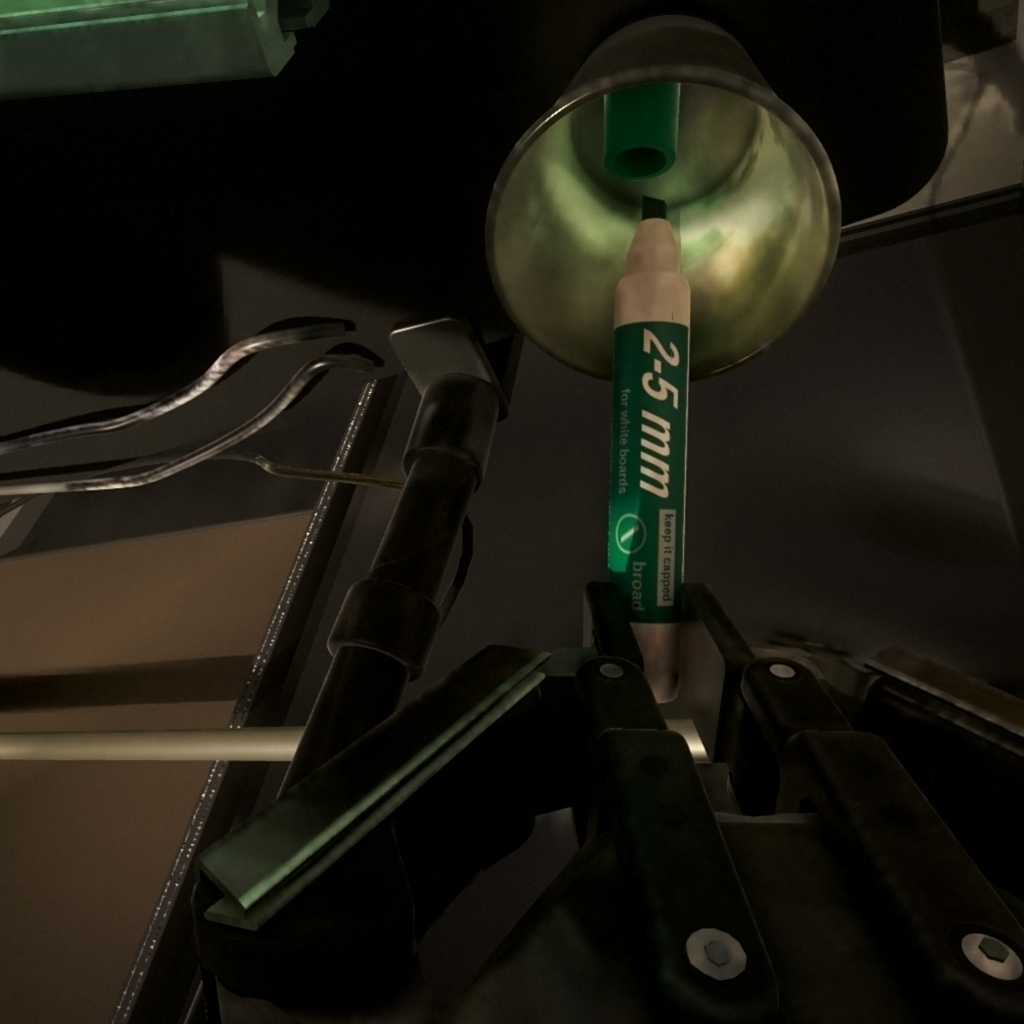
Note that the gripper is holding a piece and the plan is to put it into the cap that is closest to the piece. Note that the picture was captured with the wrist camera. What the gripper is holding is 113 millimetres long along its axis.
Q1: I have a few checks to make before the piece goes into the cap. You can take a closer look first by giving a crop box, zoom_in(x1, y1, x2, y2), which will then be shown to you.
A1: zoom_in(540, 120, 770, 350)
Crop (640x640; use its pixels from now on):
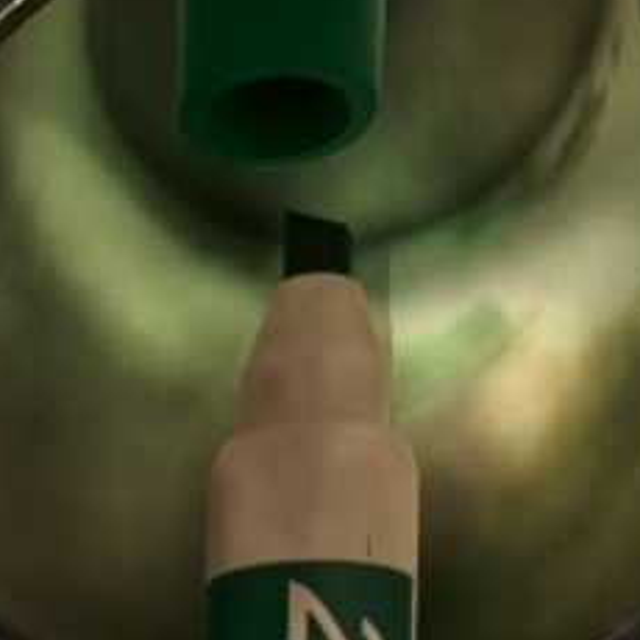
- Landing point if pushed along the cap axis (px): [312, 108]

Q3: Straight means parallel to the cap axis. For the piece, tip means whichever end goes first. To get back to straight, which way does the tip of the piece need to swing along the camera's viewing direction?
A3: Away from the camera

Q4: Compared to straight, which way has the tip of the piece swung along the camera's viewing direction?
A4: Toward the camera

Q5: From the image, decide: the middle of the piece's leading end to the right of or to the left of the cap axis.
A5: Right

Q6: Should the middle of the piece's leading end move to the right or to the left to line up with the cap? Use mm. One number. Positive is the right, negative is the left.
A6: -3
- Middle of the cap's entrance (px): [276, 118]
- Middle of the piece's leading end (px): [311, 211]
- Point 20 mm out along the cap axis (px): [274, 353]
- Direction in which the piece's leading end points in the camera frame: [0.03, -1.00, 0.01]

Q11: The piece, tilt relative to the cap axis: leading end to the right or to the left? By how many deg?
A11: Right, 0.9°

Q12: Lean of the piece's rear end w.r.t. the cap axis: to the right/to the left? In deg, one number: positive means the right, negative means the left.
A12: -0.9
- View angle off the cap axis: 60.7°
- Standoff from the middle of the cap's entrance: 9 mm
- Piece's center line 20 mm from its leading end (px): [305, 456]
